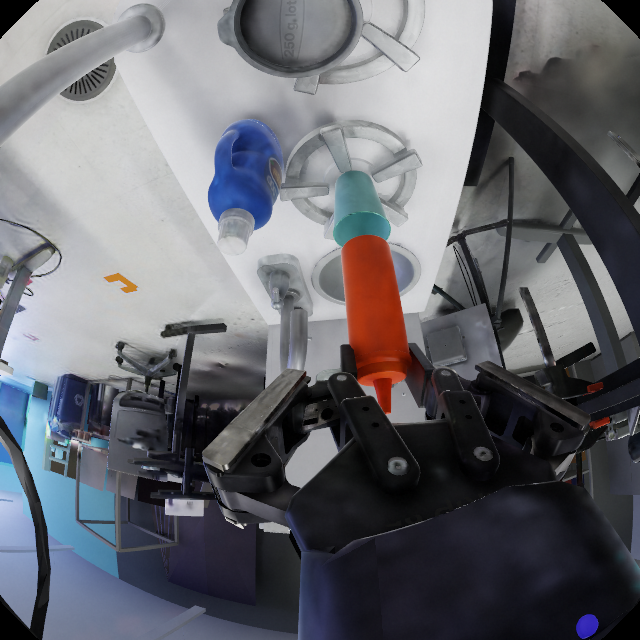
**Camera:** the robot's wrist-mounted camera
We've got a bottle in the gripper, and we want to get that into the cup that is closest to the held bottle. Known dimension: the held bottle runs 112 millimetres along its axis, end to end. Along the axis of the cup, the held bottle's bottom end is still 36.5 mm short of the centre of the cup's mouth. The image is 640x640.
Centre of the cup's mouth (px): (362, 232)
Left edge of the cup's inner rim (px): (334, 236)
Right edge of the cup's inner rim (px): (389, 229)
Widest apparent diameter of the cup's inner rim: 56 px
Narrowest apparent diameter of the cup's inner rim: 38 px
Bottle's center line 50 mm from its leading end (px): (374, 312)
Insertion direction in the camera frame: [-0.02, -0.89, 0.46]
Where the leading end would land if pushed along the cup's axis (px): (359, 216)
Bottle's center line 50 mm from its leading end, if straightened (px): (373, 314)
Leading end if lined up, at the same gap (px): (367, 267)
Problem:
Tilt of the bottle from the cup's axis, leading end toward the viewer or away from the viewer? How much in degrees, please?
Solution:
Away, 2 degrees
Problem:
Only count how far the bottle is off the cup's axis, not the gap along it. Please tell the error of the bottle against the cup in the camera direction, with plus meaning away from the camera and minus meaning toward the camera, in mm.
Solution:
-19.2 mm
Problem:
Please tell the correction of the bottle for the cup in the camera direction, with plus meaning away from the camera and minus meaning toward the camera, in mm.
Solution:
+19.2 mm
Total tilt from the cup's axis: 2 degrees
